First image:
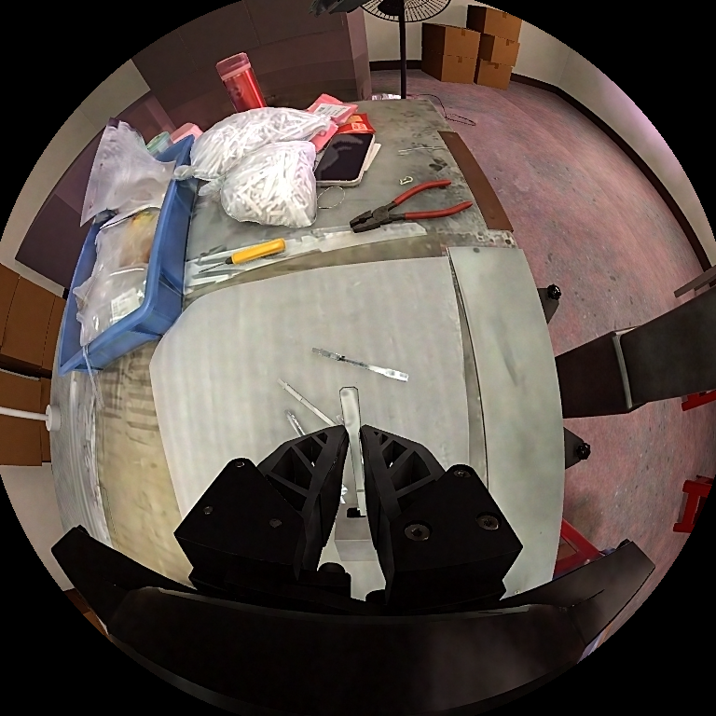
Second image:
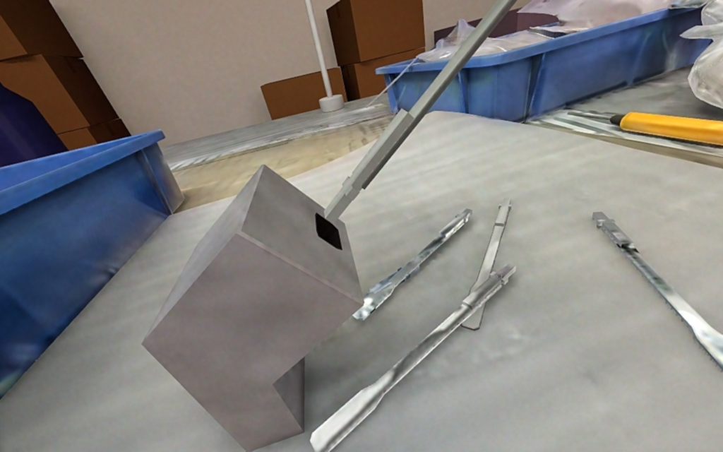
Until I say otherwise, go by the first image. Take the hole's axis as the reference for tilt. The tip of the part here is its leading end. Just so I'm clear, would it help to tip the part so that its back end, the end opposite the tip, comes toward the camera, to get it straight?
No

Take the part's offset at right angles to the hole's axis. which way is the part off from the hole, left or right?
right

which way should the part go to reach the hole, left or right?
left

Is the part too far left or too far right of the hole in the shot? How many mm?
Right, 4.7 mm

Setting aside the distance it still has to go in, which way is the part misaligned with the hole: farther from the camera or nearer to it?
Nearer

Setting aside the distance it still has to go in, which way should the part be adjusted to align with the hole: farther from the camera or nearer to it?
Farther
